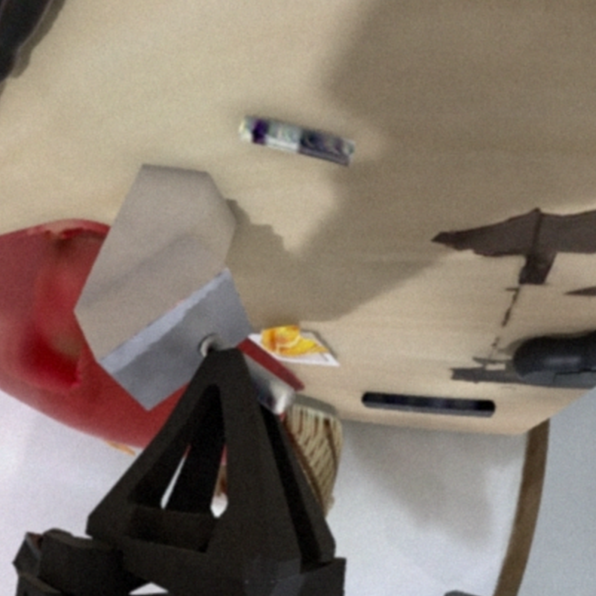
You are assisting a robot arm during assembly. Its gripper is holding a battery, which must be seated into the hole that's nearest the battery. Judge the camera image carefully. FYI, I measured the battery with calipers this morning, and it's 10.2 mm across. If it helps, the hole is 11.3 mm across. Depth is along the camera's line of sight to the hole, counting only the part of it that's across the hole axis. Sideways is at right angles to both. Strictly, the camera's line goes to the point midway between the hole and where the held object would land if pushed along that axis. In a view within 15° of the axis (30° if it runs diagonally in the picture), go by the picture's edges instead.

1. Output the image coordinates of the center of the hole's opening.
[209, 344]

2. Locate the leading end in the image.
[209, 344]

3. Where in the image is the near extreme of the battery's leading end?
[203, 337]

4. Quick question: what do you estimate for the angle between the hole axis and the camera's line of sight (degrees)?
51°

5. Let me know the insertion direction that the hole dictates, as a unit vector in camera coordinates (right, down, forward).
[-0.51, -0.50, 0.70]

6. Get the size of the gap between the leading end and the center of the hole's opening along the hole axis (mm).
0.4 mm

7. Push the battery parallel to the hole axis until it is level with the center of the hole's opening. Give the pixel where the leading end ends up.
[209, 344]

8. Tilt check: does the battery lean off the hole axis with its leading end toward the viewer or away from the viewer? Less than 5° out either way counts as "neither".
Away

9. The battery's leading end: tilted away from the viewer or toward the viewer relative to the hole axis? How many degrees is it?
Away, 7°

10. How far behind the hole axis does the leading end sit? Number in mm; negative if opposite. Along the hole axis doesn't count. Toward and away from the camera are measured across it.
-0.4

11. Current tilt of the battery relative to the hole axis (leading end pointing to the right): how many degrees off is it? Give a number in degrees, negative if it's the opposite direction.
-8

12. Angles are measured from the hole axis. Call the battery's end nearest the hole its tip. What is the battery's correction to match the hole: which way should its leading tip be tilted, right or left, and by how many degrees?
Right, 8 degrees
